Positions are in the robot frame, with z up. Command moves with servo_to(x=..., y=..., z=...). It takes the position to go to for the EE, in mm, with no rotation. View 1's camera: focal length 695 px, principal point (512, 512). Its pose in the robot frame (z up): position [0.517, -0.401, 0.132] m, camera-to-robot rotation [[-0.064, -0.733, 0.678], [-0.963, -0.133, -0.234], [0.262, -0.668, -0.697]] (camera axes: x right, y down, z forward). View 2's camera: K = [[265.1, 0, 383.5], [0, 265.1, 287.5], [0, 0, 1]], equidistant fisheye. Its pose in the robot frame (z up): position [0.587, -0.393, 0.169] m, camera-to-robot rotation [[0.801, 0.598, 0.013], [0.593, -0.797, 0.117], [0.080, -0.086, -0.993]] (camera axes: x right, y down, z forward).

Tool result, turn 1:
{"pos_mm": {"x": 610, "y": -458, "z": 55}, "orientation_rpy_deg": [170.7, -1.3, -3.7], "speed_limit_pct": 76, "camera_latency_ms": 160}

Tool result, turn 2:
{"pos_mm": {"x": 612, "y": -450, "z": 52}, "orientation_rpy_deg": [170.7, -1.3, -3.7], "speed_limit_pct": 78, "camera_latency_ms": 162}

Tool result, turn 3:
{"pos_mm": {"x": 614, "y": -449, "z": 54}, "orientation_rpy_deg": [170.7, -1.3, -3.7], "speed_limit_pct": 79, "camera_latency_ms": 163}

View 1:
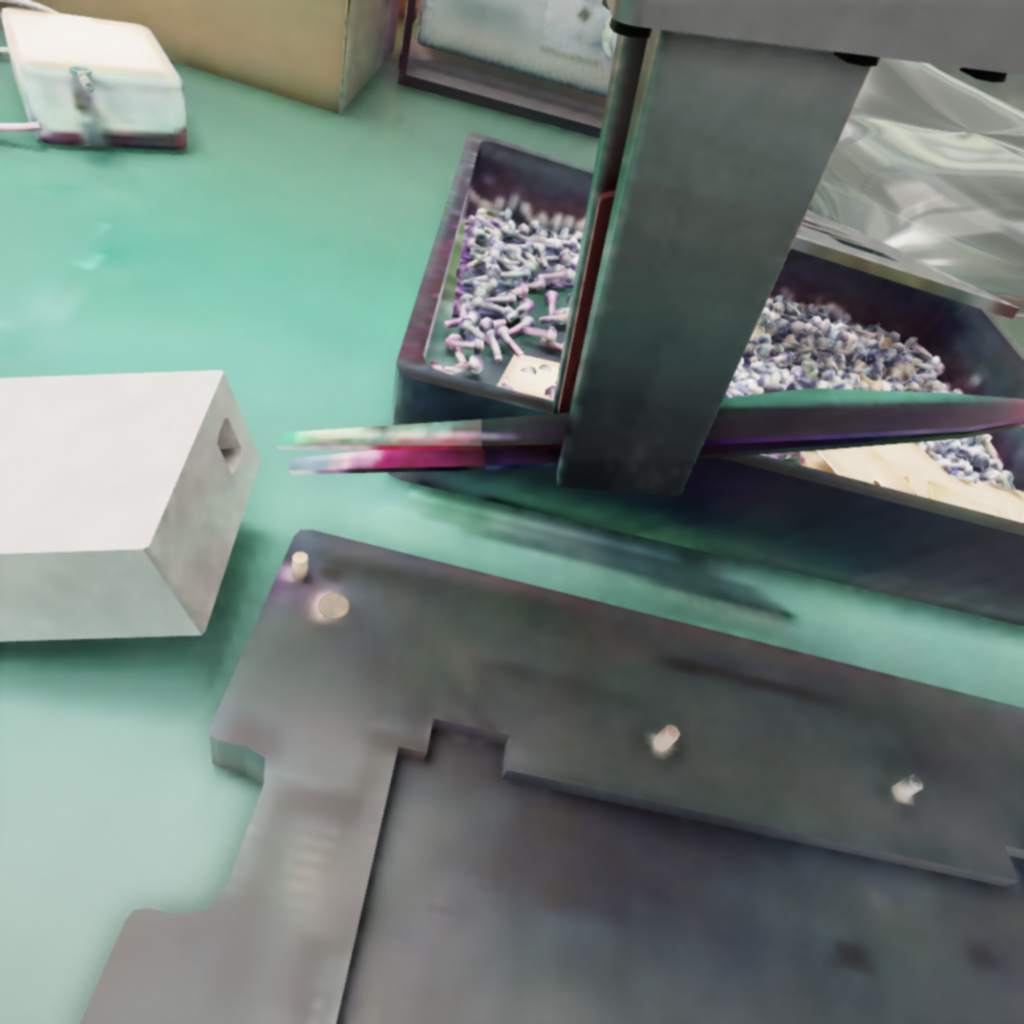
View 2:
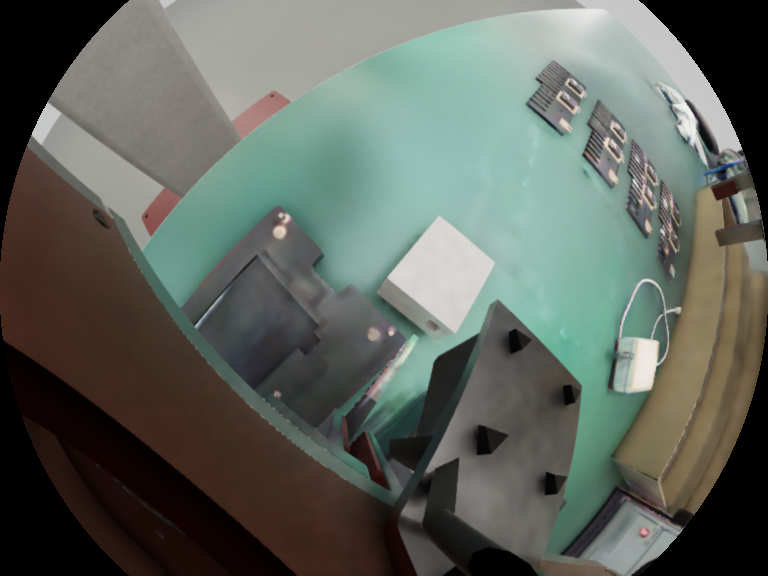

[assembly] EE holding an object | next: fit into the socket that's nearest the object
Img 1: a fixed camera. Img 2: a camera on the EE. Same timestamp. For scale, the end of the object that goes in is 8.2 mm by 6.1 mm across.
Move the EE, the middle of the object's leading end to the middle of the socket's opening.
servo_to(x=620, y=-438, z=49)
